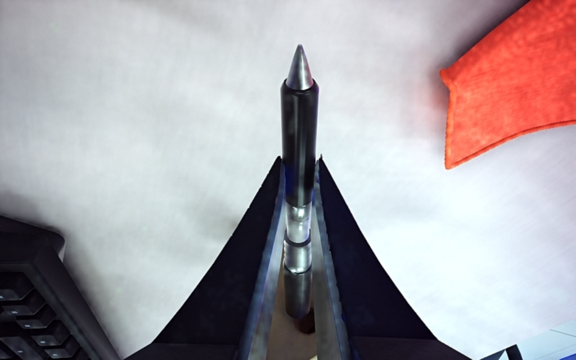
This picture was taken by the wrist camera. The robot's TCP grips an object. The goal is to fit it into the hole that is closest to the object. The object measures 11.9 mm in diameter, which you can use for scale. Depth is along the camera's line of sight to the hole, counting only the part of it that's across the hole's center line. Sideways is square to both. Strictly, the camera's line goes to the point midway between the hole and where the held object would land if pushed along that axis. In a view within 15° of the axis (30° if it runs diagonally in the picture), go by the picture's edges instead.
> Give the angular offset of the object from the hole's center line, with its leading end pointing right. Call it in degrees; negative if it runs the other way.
-14.3

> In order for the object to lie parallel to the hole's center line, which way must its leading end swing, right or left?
Right

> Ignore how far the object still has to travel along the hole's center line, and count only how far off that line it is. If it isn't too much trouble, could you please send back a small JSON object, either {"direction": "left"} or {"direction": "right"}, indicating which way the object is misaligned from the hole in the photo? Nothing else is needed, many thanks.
{"direction": "left"}

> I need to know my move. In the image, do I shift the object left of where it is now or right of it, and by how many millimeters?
Right of it, 1.4 mm

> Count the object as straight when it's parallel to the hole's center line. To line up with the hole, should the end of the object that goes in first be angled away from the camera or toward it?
toward

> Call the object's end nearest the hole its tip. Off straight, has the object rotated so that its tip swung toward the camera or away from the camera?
Away from the camera

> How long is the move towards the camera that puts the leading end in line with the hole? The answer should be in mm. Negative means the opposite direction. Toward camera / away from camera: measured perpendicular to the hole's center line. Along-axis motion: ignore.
7.7

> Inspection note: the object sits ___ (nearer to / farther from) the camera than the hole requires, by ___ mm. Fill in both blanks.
Farther from, 7.7 mm

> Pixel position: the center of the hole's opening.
[308, 320]

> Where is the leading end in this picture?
[297, 307]

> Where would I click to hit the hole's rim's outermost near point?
[315, 331]

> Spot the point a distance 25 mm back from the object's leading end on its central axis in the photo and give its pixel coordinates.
[297, 280]

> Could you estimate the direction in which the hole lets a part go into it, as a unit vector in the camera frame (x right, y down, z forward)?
[0.30, 0.68, 0.67]

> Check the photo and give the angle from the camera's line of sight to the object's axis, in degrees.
26.2

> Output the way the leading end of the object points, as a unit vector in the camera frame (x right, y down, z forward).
[0.01, 0.71, 0.71]

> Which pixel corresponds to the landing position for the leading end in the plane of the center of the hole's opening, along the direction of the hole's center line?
[298, 309]
